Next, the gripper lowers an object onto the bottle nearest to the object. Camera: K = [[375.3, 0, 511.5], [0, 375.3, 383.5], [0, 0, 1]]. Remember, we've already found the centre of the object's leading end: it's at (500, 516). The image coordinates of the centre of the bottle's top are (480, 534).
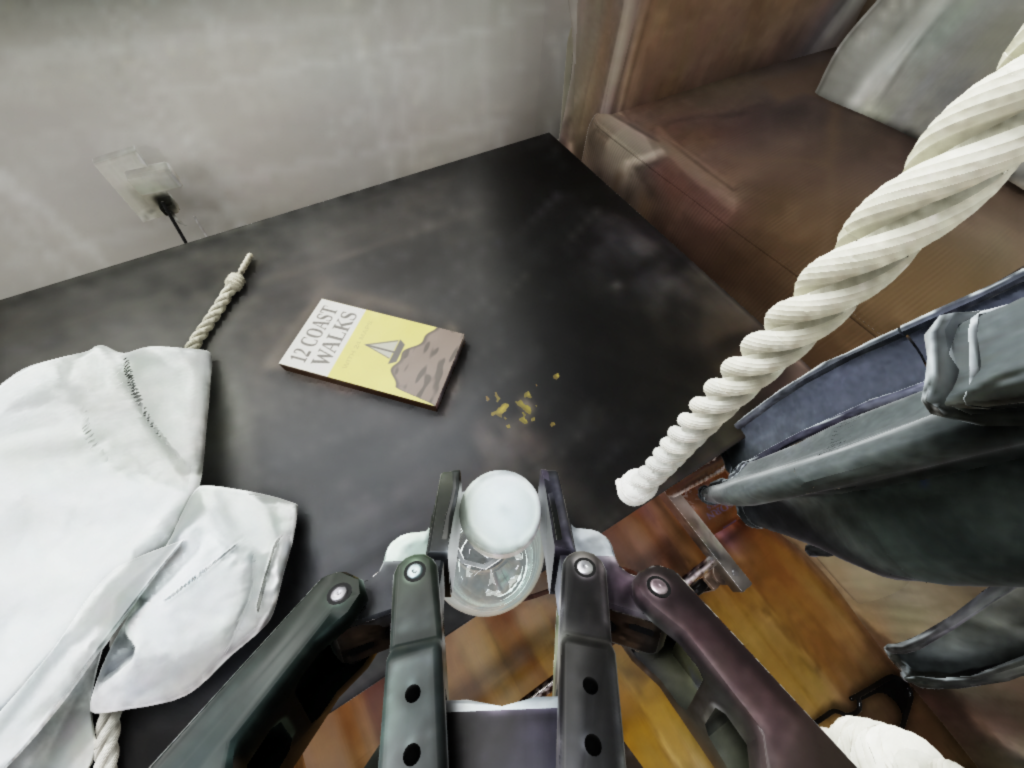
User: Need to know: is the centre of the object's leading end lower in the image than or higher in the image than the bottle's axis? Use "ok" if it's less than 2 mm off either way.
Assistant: Higher
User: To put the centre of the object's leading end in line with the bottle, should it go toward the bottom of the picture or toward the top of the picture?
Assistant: Down
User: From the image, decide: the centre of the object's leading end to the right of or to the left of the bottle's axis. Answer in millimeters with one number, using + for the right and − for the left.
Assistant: 7.6
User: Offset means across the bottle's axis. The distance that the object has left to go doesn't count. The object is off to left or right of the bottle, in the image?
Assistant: Right
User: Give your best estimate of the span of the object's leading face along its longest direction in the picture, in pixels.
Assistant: 80
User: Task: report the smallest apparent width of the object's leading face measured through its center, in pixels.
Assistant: 77
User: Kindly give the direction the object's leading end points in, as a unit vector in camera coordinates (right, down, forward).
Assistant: [-0.01, 0.53, 0.85]
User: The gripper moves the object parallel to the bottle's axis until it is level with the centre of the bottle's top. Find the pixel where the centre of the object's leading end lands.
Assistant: (500, 519)
